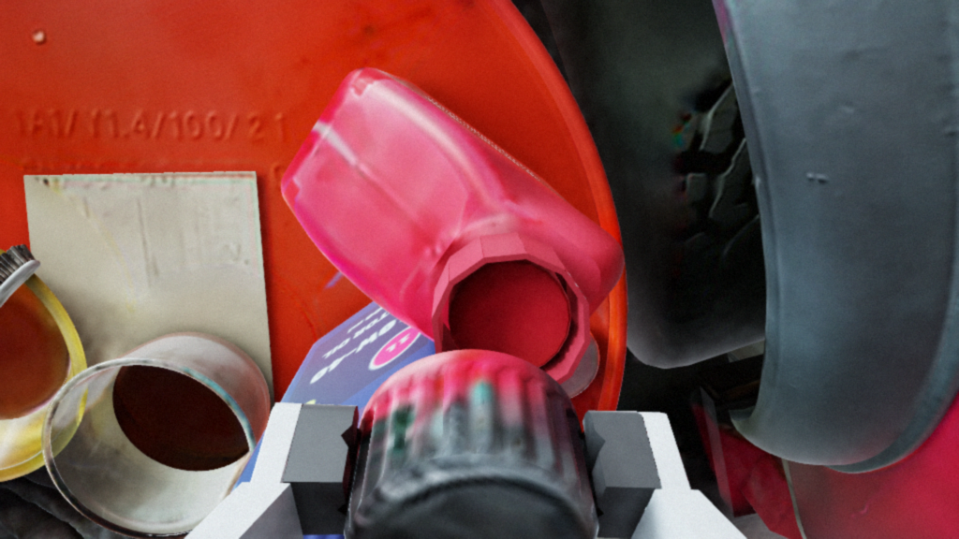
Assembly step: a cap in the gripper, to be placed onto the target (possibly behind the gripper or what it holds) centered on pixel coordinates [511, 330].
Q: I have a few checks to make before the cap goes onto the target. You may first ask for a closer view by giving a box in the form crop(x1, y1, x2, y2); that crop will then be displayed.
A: crop(280, 69, 750, 539)
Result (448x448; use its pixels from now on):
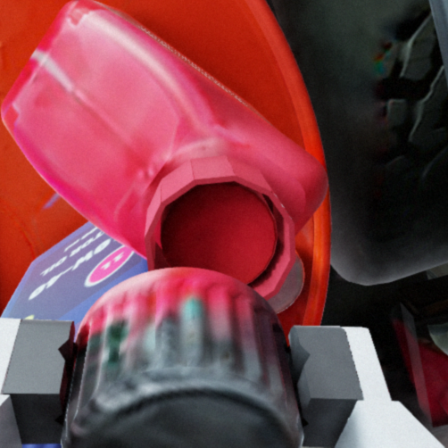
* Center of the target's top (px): (220, 249)
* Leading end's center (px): (180, 356)
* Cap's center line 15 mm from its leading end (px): (182, 411)
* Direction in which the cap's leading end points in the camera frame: [-0.03, -0.42, 0.90]
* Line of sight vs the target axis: 22°
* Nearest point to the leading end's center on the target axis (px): (232, 298)
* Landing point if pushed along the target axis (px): (178, 298)
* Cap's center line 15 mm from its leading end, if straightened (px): (182, 401)
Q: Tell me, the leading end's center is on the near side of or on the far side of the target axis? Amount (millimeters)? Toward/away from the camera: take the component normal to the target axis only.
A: 12 mm to the far side
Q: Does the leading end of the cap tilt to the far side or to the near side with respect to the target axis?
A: Near side
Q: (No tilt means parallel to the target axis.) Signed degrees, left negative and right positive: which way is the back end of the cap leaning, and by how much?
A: -2°
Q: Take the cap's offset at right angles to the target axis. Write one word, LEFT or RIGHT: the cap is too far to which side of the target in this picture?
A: LEFT
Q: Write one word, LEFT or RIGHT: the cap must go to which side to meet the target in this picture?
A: RIGHT
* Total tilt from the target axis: 9°
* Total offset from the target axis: 17 mm
